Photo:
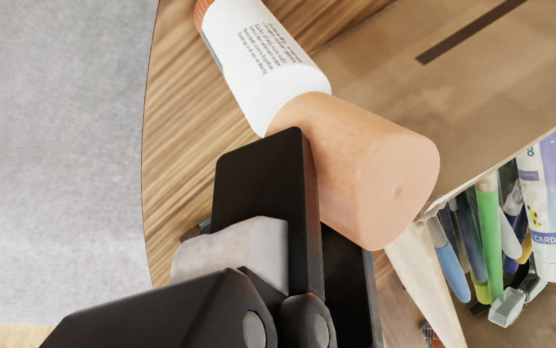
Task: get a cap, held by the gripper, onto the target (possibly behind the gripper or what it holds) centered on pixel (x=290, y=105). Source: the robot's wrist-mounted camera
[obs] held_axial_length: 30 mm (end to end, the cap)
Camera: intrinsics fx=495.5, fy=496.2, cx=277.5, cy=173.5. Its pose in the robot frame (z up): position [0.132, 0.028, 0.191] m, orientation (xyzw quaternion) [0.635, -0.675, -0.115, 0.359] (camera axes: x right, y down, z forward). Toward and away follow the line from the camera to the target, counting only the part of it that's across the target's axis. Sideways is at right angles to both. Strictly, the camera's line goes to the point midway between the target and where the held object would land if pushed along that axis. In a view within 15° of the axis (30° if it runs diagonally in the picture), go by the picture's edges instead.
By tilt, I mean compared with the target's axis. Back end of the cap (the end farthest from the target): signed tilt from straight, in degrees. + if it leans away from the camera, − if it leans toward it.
-2°
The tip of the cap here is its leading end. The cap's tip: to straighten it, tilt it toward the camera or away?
Toward, by 2°.
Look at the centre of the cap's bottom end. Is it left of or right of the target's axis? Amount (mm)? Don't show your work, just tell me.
2.8 mm left
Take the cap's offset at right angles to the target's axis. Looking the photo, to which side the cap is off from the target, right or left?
Left
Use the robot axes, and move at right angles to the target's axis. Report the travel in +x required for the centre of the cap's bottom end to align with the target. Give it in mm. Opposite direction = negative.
-5.5
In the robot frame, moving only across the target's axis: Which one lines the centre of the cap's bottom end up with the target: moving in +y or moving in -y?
-y
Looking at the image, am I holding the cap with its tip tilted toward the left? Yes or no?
Yes
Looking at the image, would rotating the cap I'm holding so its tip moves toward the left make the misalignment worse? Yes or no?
Yes
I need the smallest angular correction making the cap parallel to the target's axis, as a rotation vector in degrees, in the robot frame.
[-17, -13, 0]
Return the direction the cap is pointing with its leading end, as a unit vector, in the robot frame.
[-0.22, 0.29, -0.93]
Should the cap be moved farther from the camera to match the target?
Yes
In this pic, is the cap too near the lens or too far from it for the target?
Too near
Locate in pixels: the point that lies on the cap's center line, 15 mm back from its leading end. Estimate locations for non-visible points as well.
(347, 166)
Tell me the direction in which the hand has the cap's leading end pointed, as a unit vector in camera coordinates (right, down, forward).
[-0.60, -0.35, 0.72]
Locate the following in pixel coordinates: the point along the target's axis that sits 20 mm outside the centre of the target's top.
(317, 143)
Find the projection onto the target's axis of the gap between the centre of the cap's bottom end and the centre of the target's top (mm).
26.9
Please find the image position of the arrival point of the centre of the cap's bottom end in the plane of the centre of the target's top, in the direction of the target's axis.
(270, 92)
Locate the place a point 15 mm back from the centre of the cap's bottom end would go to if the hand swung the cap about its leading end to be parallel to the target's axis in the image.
(330, 183)
